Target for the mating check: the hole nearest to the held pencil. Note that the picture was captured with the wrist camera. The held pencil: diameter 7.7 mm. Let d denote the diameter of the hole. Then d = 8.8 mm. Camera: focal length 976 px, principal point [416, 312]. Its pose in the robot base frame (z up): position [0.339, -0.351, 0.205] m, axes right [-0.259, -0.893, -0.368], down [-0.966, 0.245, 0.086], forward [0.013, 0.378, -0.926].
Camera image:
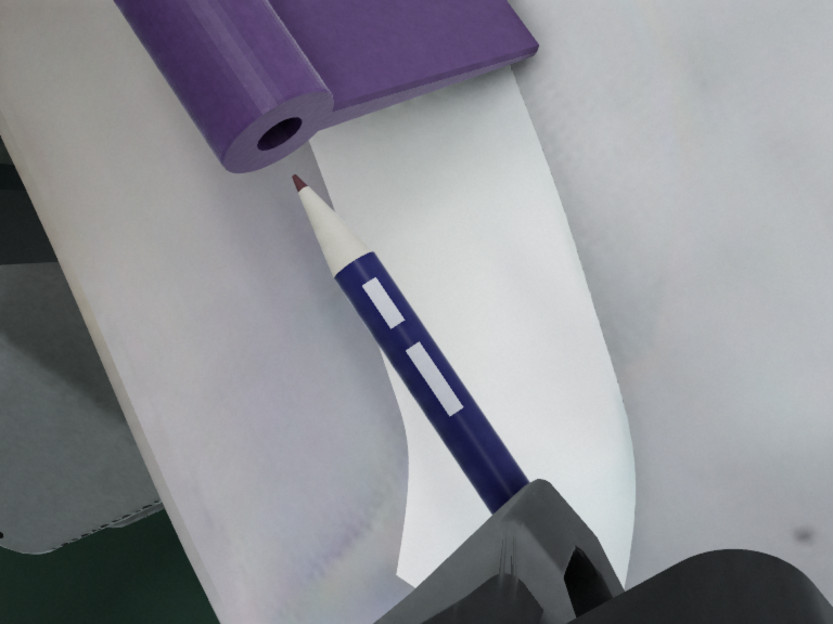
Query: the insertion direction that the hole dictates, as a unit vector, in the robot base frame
[0.94, 0.35, 0.00]
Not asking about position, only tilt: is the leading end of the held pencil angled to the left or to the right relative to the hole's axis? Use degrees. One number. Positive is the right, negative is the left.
0
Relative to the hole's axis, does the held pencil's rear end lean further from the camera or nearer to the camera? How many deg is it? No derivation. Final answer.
further, 2°
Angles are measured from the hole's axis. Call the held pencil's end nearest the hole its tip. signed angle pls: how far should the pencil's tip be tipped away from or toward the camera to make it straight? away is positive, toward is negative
+2°
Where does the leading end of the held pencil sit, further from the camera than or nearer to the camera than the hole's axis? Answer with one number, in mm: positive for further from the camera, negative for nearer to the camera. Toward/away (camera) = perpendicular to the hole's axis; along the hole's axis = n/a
-5.1
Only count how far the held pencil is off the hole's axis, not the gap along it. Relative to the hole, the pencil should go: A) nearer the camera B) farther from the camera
B
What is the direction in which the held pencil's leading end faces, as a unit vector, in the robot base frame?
[0.94, 0.34, 0.04]
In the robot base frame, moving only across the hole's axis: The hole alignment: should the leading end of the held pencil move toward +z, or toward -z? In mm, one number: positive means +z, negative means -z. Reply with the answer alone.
-5.4
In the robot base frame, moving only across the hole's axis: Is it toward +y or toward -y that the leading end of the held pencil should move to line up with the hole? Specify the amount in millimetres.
+y, 0.1 mm
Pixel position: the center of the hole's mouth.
[279, 134]
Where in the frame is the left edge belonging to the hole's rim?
[257, 148]
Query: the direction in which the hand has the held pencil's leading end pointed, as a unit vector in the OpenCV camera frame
[-0.56, -0.82, 0.10]
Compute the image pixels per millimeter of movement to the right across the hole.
6.0
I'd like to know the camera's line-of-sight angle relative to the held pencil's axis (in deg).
73°
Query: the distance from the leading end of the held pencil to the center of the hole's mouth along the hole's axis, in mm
8.9 mm
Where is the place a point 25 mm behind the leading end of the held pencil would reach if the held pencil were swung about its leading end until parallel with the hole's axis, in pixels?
[379, 302]
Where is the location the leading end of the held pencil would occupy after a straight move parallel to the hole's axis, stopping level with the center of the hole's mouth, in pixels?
[263, 130]
